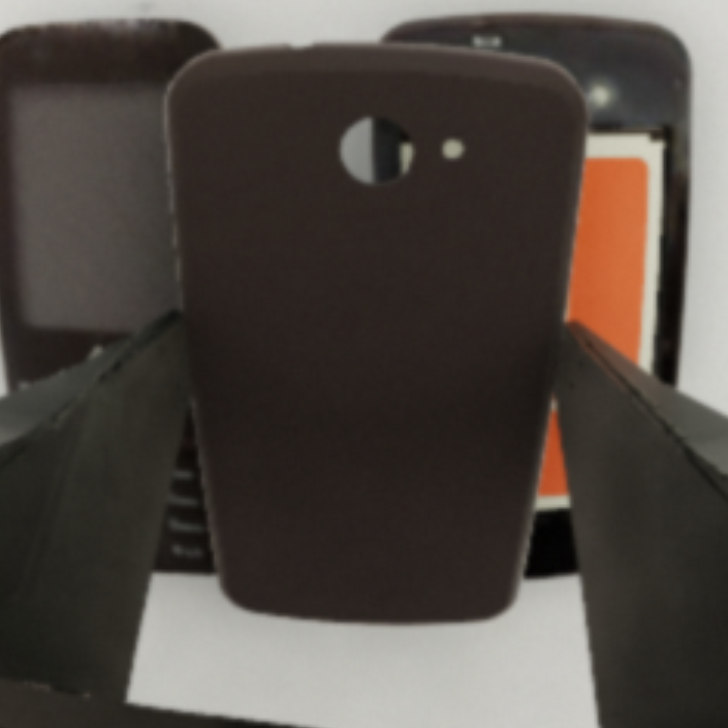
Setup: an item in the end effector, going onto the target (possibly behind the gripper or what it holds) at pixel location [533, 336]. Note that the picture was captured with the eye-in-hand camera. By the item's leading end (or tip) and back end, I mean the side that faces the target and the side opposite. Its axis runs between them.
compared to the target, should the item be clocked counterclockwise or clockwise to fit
counterclockwise
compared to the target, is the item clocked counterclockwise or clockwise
clockwise
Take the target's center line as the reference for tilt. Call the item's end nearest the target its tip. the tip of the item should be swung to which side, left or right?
left
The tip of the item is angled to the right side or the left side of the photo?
It is angled to the right side.
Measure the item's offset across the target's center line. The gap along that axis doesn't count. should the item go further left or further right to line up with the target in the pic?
further right
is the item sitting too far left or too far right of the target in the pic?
too far left
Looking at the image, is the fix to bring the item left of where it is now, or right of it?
The fix is to bring it right.
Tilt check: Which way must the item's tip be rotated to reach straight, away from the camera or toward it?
The tip must be rotated 12° away from the camera.
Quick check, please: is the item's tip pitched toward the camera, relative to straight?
Yes
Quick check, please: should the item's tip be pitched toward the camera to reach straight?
No
